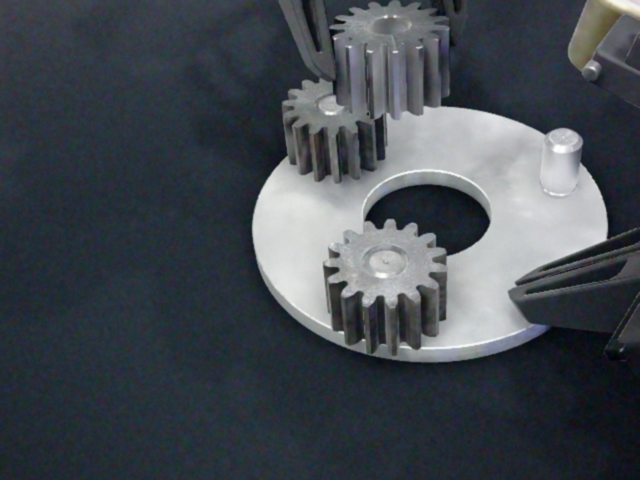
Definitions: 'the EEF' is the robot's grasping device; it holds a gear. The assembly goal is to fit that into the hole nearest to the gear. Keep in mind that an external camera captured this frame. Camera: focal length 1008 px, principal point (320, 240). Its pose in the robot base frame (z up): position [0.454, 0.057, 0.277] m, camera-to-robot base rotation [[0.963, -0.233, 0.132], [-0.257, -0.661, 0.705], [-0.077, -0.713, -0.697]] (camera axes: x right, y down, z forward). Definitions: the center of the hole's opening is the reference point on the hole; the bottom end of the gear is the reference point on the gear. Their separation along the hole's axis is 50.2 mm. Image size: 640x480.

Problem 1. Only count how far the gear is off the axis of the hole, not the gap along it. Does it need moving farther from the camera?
No.

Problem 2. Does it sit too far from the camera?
Yes.

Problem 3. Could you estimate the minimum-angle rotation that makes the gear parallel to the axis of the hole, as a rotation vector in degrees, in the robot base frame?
[7, -3, 0]

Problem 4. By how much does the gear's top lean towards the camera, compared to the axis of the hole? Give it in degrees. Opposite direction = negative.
-8

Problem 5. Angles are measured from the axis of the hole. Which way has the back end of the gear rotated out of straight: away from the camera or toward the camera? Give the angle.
Away from the camera, 8°

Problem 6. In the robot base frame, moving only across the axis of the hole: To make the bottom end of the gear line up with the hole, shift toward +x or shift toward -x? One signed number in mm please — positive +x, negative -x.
+9

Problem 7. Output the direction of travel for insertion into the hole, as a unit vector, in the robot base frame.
[0.00, 0.00, -1.00]

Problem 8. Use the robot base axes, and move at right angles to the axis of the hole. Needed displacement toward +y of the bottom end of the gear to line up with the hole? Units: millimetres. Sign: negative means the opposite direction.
-14

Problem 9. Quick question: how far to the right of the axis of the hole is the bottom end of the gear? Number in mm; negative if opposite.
-12

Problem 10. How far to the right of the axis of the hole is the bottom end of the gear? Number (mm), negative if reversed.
-12

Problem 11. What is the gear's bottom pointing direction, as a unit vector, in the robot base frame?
[-0.04, -0.13, -0.99]

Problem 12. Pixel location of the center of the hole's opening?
(426, 212)

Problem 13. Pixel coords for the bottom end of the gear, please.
(391, 91)

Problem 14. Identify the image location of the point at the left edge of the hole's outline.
(362, 213)

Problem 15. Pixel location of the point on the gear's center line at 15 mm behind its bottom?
(390, 54)

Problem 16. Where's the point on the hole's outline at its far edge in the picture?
(425, 170)

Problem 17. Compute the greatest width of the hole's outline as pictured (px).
129

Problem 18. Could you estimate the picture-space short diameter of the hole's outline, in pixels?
87

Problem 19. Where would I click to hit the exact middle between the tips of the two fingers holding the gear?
(393, 64)

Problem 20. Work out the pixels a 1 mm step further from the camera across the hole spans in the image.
1.7

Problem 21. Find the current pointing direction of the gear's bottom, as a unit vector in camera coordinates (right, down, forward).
[0.07, 0.80, 0.59]

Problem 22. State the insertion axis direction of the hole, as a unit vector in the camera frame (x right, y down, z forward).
[0.08, 0.71, 0.70]

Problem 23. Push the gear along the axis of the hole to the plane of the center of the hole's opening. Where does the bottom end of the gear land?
(394, 194)
